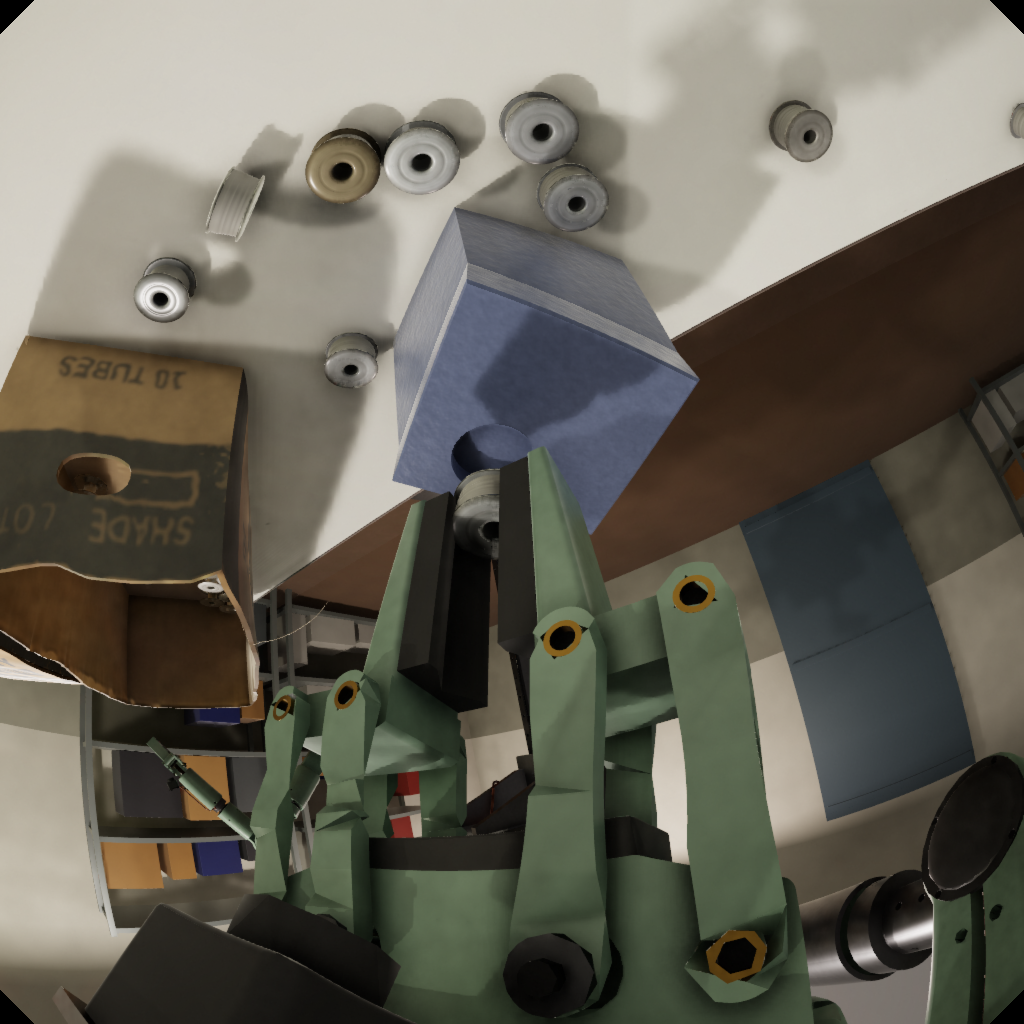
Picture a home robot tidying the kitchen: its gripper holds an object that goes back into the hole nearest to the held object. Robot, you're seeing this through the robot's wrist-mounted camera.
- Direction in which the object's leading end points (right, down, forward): [0.00, -0.67, 0.75]
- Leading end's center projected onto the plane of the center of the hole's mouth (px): (492, 455)
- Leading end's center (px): (495, 500)
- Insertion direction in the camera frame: [-0.07, -0.67, 0.74]
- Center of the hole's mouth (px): (492, 459)
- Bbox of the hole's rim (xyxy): [450, 424, 534, 492]

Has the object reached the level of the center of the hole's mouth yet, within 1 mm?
No
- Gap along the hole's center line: 20.4 mm
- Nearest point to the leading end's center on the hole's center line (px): (496, 505)

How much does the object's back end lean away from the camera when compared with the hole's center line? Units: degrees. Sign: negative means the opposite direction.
-1

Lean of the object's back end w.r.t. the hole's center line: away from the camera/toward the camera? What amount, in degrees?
Toward, 1 deg
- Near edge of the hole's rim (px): (490, 424)

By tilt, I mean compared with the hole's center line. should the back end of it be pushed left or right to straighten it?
right

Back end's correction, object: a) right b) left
a

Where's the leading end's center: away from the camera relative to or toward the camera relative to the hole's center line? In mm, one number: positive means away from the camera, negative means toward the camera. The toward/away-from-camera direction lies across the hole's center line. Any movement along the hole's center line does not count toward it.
-1.8

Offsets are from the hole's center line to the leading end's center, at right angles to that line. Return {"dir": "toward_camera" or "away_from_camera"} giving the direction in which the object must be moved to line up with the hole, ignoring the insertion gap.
{"dir": "away_from_camera"}
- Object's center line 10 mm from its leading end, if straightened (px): (497, 526)
